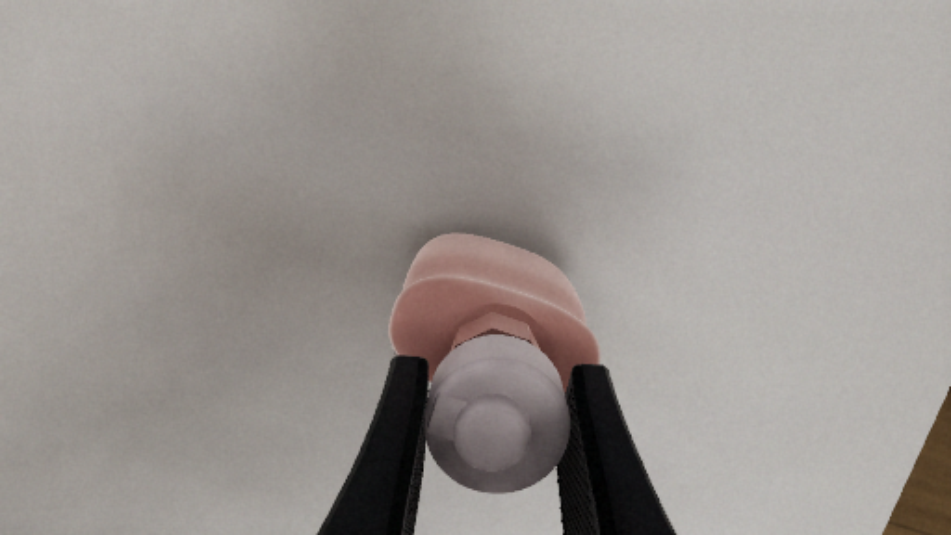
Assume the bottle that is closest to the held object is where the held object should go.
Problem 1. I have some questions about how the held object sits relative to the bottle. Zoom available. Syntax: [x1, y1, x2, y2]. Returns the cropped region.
[400, 290, 610, 500]
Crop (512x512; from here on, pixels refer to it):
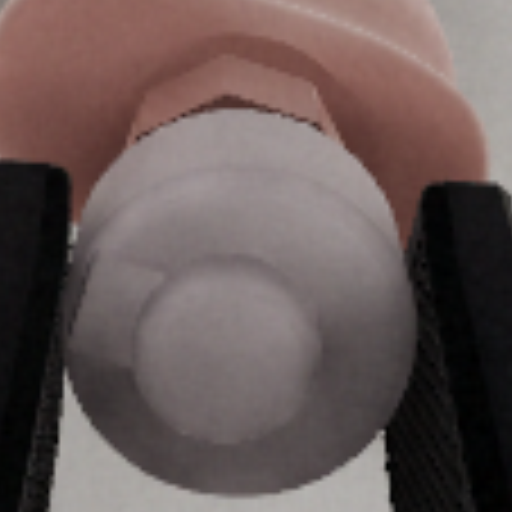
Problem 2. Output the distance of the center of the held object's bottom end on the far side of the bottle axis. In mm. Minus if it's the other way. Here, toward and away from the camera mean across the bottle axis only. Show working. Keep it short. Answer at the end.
Leading end at [236, 259], bottle at [236, 218]
Gap along the axis ≈ 1.0 mm
Pushed straight on, it lands at [236, 255]
Its miss has a component of 37.3 px further from the camera
Scale that way ≈ 12.19 px/mm
Offset = 37.3 / 12.19 = 3.1 mm
Answer: 3.1
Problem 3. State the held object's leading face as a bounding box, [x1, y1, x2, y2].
[75, 104, 399, 408]
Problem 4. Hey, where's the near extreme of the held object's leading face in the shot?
[233, 104]
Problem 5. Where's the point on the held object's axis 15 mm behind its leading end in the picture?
[238, 343]
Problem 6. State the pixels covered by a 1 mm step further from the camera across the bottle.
12.2
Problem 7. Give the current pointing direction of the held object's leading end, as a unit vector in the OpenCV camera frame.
[0.02, -0.22, 0.98]
